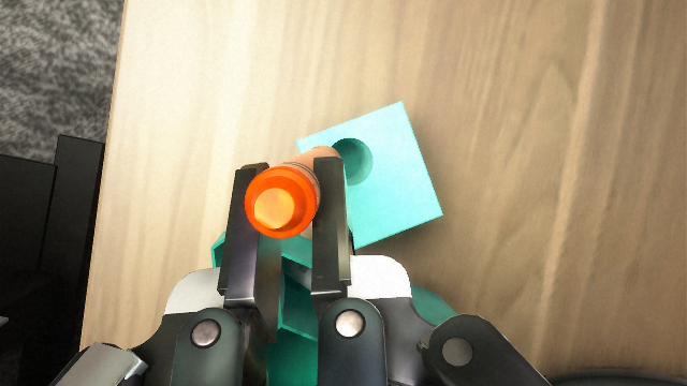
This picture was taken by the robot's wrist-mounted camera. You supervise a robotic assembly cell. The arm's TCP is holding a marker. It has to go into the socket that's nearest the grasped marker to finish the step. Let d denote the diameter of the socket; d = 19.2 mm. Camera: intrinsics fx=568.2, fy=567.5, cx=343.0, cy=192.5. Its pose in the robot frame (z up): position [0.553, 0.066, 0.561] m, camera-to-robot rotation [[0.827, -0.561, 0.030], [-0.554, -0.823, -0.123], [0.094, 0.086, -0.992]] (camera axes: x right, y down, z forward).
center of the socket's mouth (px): [349, 161]
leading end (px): [323, 163]
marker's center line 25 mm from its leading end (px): [317, 168]
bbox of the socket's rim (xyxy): [325, 137, 373, 185]
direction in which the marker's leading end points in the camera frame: [0.05, -0.12, 0.99]
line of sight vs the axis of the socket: 6°
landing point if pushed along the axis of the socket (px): [322, 163]
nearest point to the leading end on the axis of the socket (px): [350, 162]
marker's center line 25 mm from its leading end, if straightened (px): [327, 166]
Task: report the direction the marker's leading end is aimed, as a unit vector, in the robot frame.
[0.14, -0.05, -0.99]
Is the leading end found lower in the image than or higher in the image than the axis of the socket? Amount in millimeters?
lower, 0.4 mm
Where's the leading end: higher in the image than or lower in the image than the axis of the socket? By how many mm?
lower, 0.4 mm
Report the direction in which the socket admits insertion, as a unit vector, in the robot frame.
[0.00, 0.00, -1.00]
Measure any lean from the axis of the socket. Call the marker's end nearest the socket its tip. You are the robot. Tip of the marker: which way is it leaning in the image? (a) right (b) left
a
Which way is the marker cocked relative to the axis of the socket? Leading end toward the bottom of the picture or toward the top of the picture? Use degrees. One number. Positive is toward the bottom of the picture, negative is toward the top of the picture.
-2
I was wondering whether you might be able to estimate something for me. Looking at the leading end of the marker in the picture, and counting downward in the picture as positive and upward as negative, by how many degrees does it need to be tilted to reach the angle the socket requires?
+2°
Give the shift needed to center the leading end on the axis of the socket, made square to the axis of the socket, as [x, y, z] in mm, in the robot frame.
[9.1, -5.5, 0.0]
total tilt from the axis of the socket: 8°
